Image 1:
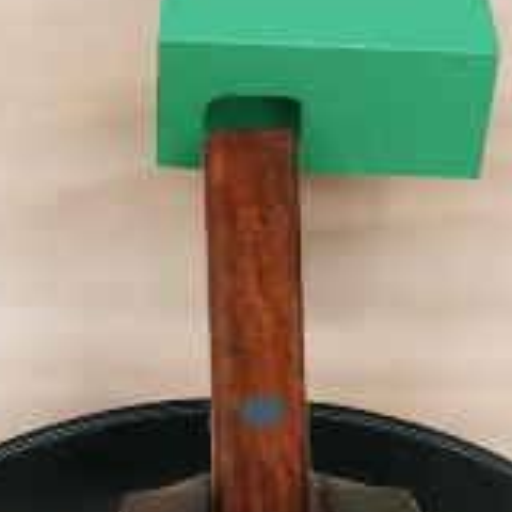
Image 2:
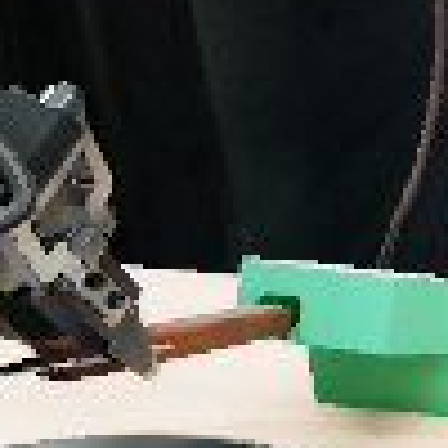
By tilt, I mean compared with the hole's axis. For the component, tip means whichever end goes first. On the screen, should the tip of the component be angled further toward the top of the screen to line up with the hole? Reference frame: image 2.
No
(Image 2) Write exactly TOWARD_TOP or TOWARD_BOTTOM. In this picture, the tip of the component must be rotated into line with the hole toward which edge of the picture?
TOWARD_BOTTOM
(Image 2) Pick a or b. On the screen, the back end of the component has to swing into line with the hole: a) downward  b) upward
b
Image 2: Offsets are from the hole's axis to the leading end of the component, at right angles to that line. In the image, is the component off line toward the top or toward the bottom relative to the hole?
Toward the bottom
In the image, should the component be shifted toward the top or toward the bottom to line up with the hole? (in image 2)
Toward the top
